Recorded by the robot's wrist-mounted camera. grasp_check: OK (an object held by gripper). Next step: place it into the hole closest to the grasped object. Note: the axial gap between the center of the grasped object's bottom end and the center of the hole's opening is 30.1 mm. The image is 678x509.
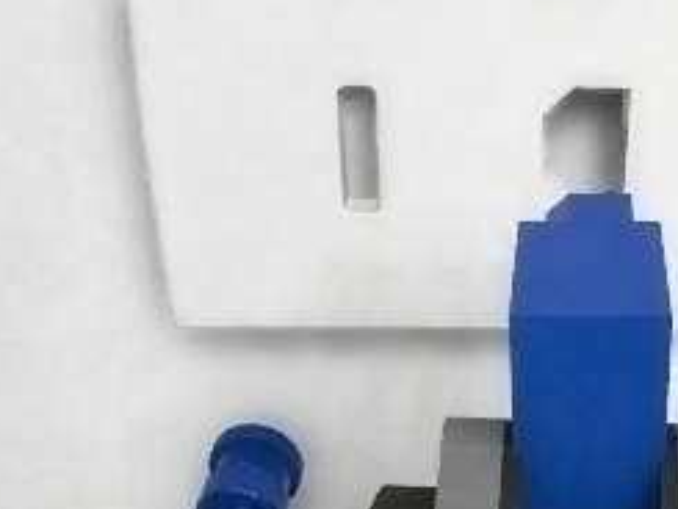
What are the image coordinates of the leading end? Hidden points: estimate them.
(587, 269)
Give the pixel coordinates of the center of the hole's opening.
(583, 160)
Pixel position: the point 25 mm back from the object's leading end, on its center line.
(589, 420)
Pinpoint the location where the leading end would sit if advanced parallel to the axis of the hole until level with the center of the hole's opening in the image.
(582, 148)
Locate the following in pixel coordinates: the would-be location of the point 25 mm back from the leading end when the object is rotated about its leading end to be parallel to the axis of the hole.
(595, 422)
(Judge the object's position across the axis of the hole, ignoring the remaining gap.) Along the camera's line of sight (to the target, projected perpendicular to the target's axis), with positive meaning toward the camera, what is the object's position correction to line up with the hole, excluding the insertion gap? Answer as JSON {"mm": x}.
{"mm": -1.6}
